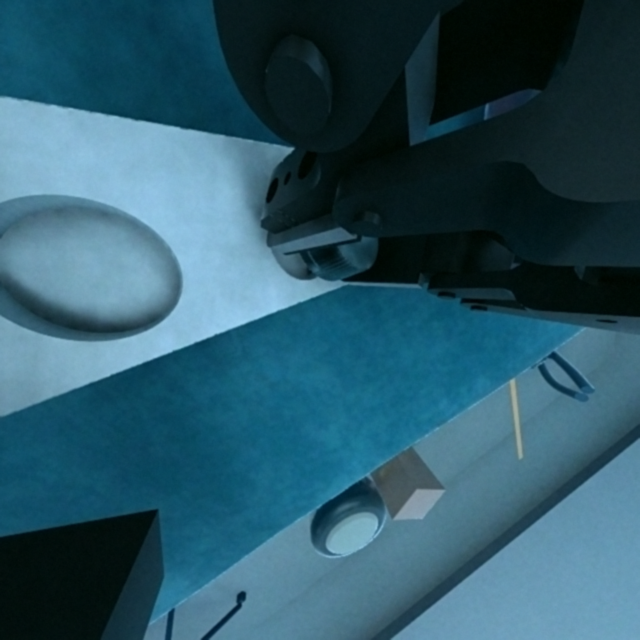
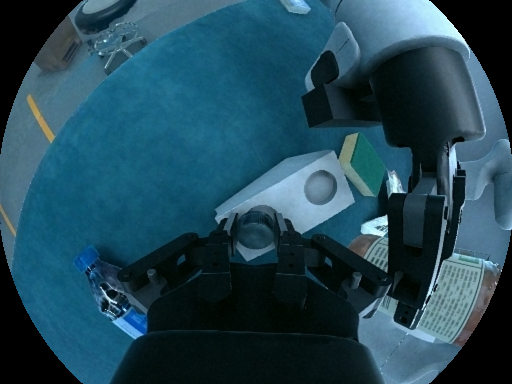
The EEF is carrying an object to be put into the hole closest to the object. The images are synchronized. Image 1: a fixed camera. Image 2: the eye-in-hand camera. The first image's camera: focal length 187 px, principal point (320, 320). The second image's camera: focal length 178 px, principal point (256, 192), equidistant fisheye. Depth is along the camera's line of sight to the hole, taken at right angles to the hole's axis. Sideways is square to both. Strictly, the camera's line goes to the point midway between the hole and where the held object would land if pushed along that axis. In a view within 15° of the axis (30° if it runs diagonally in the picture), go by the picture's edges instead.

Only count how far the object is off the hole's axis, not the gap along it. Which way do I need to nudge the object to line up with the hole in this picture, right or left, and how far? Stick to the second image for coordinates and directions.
Right, 5.6 mm
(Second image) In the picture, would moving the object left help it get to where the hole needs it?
No
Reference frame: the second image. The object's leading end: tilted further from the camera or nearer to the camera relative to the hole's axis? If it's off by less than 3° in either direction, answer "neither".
Nearer
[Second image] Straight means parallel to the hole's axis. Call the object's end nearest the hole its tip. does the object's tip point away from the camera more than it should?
no
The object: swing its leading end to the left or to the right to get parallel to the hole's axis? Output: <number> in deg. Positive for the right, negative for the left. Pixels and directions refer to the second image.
-2
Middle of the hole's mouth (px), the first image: (305, 240)
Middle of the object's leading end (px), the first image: (324, 243)
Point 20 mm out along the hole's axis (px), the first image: (339, 230)
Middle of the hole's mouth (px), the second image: (262, 221)
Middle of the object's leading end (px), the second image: (255, 225)
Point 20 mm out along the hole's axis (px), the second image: (262, 232)
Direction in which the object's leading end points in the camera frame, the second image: [0.02, -0.49, 0.87]
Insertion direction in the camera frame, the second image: [0.00, -0.26, 0.96]
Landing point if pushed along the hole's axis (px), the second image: (255, 222)
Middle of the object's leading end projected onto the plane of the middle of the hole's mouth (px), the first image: (315, 245)
